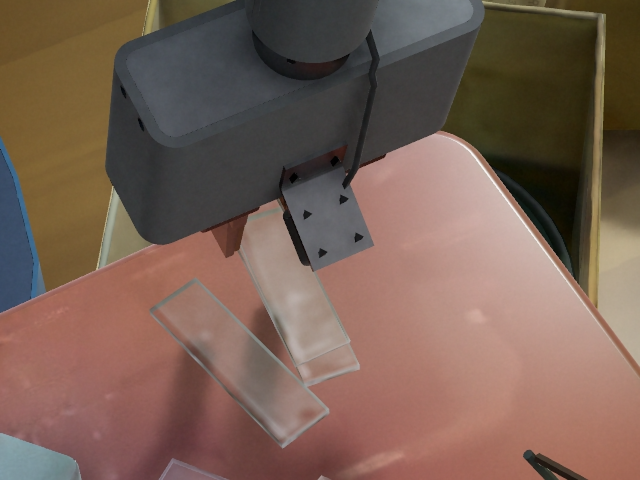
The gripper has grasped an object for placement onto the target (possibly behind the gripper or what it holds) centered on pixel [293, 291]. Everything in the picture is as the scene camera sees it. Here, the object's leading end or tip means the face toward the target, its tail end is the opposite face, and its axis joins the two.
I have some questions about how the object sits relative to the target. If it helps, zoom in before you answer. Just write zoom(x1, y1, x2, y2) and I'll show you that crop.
zoom(90, 90, 480, 480)
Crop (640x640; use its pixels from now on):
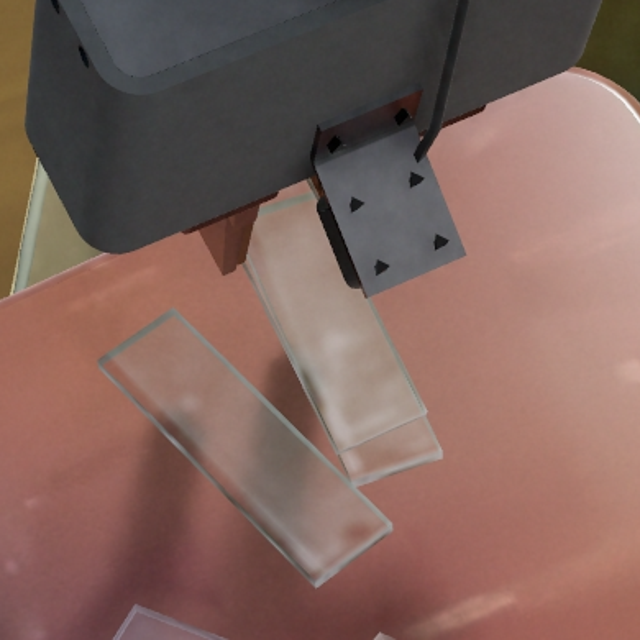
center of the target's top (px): [334, 330]
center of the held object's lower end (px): [302, 278]
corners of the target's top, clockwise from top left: [230, 217], [319, 188], [443, 450], [350, 482]
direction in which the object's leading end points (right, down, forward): [-0.18, 0.31, 0.93]
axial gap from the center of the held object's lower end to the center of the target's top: 20.2 mm
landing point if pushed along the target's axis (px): [306, 322]

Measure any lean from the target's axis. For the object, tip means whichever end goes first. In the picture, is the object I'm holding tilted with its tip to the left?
Yes

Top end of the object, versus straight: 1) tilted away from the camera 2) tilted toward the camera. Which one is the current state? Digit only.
2

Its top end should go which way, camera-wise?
Away from the camera.

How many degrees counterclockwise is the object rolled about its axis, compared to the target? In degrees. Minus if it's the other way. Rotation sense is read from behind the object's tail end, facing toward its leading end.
7

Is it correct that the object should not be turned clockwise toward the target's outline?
No

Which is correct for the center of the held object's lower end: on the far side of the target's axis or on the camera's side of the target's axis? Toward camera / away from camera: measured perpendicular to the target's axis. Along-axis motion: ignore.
far side
